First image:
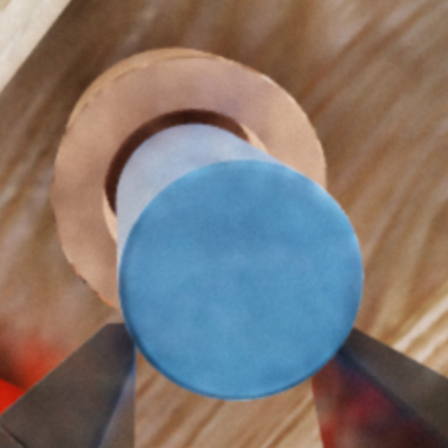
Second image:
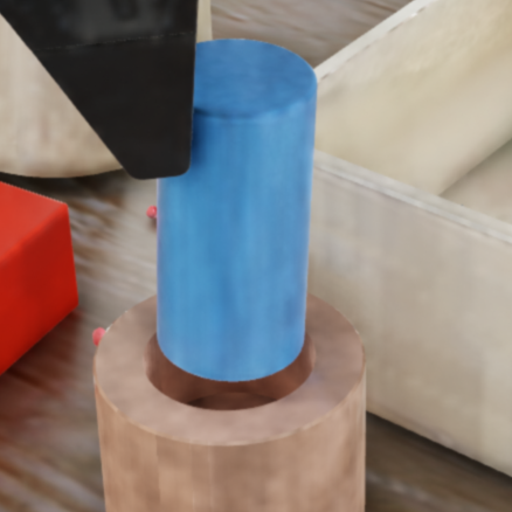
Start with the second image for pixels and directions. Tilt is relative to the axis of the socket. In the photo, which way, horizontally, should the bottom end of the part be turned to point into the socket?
Right
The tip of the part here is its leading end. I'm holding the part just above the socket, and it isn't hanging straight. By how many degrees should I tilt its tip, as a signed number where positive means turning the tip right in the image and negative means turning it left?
4°
